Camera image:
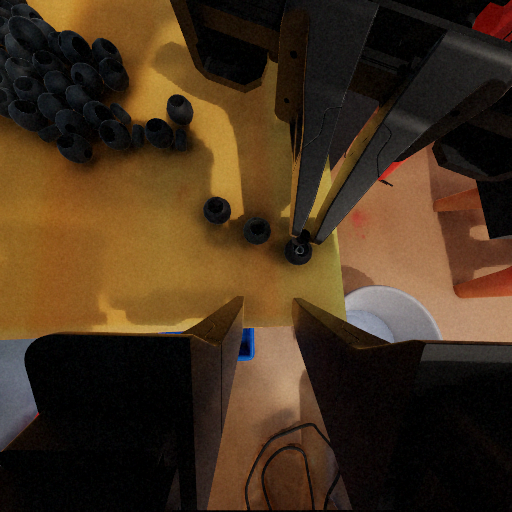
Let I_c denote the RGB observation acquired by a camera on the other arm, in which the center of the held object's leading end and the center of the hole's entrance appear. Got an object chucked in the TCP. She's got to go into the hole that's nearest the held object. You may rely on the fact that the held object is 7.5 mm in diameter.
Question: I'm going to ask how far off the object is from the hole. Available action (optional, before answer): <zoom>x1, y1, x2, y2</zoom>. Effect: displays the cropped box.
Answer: <zoom>240, 210, 340, 310</zoom>
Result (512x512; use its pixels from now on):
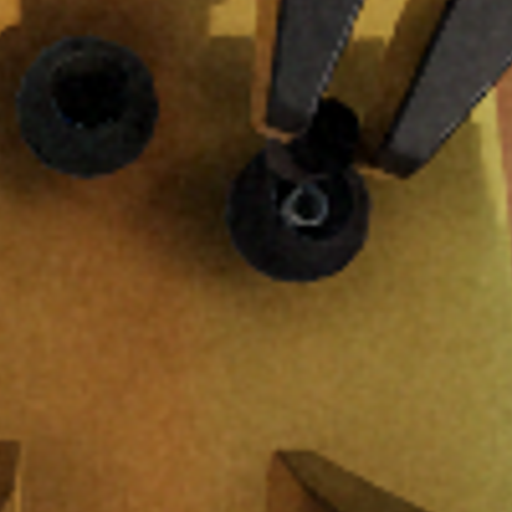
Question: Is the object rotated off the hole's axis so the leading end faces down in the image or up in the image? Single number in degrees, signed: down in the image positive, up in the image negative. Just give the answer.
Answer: -10
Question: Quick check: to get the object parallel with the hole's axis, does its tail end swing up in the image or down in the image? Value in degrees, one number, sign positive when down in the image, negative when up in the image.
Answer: -10
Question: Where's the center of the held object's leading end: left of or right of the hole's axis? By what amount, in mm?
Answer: Left, 4.1 mm
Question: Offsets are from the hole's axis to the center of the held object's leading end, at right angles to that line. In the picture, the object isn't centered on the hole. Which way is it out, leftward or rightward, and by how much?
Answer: Leftward, 4.1 mm
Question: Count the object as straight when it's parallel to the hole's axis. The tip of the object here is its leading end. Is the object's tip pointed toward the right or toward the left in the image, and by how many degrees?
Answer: Toward the right, 4°
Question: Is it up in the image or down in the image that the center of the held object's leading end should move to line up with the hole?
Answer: Down
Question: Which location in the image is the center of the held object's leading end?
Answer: (299,147)
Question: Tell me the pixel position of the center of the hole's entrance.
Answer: (313,200)
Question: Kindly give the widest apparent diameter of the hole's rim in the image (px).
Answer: 78 px
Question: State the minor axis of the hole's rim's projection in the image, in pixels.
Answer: 74 px
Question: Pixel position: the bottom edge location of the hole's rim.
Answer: (314,238)
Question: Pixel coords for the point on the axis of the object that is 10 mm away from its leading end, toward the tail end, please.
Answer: (318,139)
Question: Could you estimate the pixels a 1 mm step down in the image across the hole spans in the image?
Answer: 8.3
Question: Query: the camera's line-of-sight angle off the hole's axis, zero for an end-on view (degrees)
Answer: 20 degrees
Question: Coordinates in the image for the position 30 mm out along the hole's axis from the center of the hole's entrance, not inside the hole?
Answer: (407,132)
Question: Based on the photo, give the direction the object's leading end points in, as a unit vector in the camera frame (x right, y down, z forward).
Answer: [0.03, 0.00, 1.00]
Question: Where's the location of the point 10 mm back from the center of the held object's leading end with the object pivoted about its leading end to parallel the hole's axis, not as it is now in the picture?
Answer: (325,122)
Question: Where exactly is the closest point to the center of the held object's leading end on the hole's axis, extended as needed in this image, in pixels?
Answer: (337,182)
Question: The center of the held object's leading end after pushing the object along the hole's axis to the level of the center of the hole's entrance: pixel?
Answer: (277,168)
